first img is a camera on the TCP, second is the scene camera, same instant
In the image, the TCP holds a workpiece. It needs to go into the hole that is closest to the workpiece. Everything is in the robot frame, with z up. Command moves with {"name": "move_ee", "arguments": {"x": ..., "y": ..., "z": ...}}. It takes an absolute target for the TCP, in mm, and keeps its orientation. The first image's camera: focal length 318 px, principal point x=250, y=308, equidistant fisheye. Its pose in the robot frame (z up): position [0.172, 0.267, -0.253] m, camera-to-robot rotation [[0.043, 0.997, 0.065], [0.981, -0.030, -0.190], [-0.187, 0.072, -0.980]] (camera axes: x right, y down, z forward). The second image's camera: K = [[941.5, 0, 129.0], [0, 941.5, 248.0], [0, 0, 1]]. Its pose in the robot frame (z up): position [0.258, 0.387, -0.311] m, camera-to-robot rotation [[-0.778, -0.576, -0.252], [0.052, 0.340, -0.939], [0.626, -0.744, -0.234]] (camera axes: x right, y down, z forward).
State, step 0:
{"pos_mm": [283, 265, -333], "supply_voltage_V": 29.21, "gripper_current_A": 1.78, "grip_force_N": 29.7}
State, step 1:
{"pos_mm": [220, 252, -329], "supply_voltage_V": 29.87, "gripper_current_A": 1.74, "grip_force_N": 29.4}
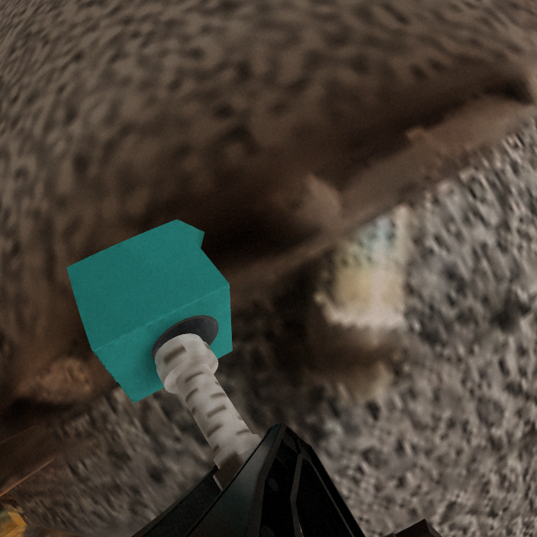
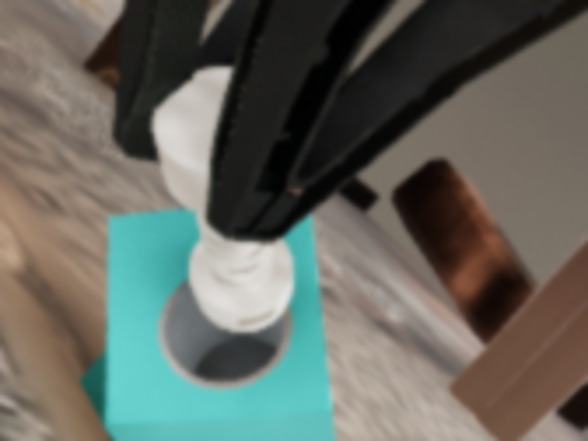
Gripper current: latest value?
1.74 A

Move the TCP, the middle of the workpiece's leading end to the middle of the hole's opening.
{"name": "move_ee", "arguments": {"x": 218, "y": 252, "z": -337}}

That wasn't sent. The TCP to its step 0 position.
{"name": "move_ee", "arguments": {"x": 283, "y": 265, "z": -333}}
